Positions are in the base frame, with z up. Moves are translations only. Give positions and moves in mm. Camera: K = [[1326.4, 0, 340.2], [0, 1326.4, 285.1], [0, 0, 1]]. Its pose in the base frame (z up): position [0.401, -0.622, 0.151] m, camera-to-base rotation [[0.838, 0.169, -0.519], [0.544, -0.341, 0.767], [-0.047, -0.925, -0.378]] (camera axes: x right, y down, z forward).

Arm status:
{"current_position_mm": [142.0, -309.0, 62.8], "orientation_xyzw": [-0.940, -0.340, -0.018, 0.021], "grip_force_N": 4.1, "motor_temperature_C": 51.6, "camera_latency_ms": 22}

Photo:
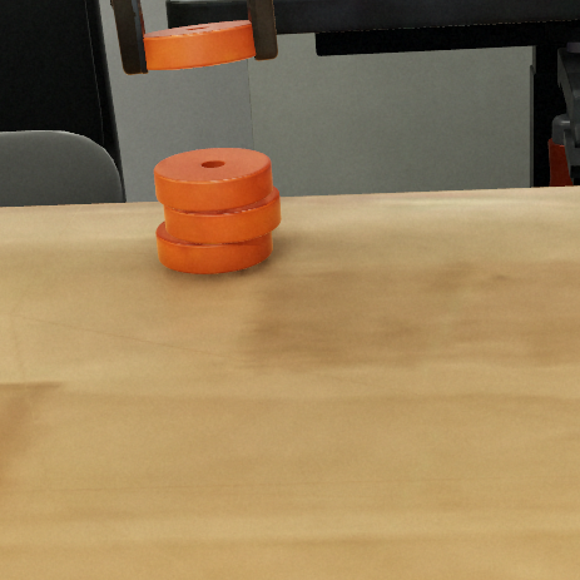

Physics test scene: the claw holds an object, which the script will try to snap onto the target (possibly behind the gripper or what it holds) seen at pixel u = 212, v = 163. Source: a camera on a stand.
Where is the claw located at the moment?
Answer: [142.0, -309.0, 62.8]
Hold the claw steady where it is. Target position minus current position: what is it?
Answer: [0.0, 0.0, 0.0]
